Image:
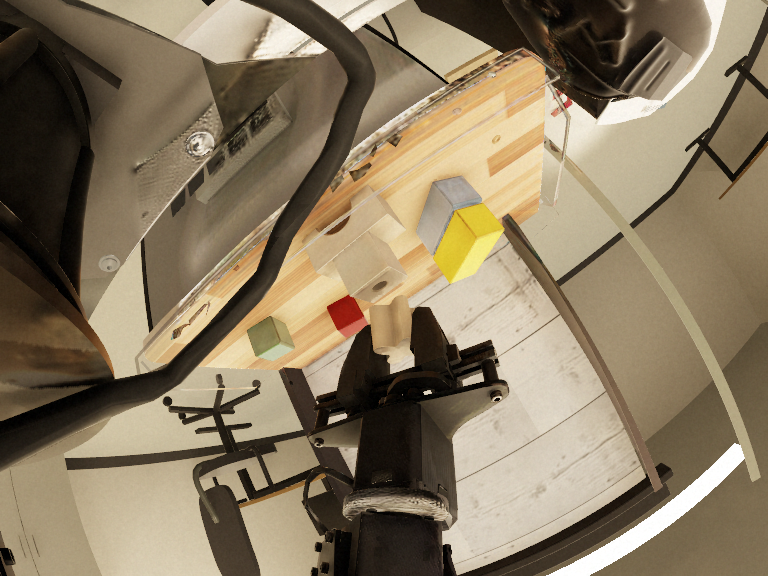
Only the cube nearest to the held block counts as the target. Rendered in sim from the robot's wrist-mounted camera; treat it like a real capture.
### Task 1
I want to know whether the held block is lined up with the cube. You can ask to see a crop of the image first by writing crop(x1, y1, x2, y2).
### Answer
crop(310, 240, 450, 380)
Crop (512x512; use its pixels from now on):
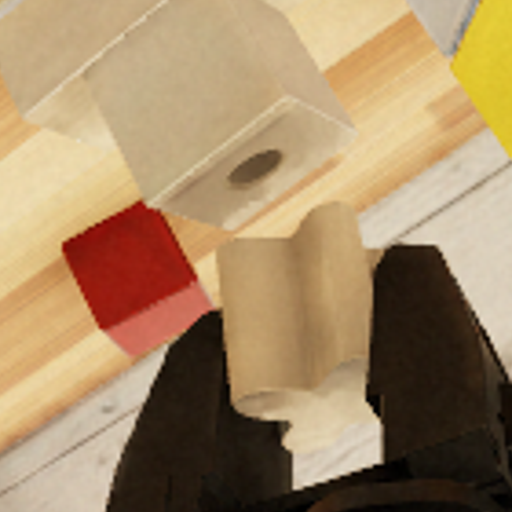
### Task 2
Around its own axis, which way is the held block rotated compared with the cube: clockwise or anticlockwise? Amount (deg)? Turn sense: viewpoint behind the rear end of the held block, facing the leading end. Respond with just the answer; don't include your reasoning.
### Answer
Clockwise, 6°
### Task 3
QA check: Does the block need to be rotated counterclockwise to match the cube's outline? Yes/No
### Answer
Yes
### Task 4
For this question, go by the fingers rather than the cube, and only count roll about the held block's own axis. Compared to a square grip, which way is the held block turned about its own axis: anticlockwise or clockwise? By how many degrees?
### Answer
0°
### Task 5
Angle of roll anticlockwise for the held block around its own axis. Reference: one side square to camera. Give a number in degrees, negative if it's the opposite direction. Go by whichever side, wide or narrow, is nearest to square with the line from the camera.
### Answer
21
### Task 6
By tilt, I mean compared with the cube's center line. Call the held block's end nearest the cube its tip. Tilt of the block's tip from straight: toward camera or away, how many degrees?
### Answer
Away, 17°
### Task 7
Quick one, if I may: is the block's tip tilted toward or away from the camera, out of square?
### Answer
Away
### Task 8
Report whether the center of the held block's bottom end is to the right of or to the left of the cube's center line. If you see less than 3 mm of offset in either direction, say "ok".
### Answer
ok
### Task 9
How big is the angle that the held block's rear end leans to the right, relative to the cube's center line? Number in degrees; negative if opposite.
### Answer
-17
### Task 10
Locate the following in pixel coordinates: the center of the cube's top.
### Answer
(258, 170)
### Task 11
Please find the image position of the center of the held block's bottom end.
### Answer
(307, 257)
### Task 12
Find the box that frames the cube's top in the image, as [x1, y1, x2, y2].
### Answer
[144, 96, 363, 233]
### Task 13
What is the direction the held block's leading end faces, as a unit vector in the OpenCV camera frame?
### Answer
[-0.12, -0.78, 0.62]
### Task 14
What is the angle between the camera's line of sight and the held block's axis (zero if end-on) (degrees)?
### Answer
56°
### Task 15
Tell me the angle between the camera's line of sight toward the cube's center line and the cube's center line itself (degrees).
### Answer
66°
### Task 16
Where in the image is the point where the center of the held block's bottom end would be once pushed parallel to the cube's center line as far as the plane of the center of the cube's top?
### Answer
(258, 170)
